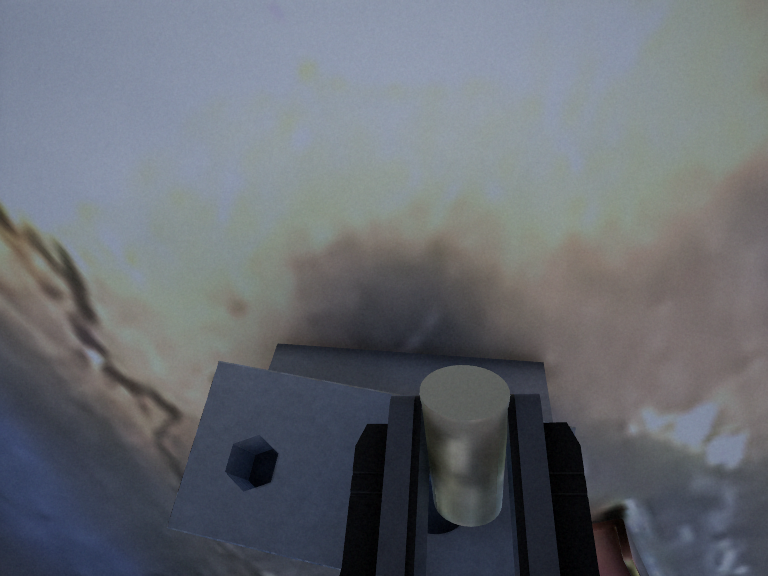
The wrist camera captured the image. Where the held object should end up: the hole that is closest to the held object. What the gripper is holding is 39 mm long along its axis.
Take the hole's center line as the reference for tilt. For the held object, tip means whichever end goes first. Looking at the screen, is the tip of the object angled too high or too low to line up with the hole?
Too low
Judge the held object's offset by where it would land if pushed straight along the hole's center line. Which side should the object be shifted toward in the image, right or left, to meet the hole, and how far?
Left, 9.9 mm
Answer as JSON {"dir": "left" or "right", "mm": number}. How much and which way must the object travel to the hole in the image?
{"dir": "left", "mm": 9.9}
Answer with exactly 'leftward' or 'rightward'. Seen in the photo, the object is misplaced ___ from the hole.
rightward
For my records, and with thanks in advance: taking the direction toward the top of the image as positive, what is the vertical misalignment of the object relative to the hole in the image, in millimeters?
-2.8 mm
